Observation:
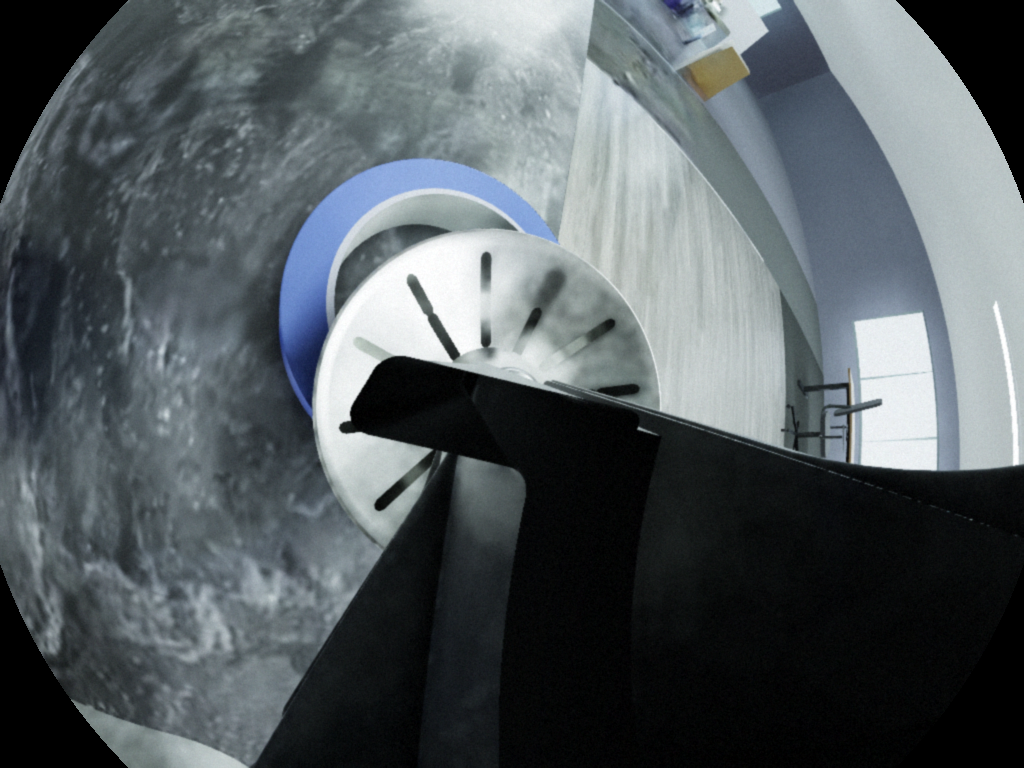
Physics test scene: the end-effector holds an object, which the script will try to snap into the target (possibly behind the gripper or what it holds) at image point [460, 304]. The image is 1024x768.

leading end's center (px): (490, 406)
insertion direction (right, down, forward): [-0.57, 0.08, 0.82]
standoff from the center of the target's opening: 16.1 mm
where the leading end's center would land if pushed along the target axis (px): (461, 407)
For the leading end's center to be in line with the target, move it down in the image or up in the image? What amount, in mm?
up, 29.6 mm
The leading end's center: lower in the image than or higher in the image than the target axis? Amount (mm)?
lower, 29.6 mm
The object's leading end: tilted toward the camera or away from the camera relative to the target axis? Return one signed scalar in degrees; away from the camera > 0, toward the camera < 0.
18
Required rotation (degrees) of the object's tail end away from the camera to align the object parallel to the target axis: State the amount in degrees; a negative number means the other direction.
18
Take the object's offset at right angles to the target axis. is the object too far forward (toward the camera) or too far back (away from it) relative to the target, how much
too far forward, 10.2 mm
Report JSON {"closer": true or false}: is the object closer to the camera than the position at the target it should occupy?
{"closer": true}
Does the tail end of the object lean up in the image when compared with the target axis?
yes
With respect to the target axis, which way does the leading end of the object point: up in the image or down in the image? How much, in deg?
down, 5°
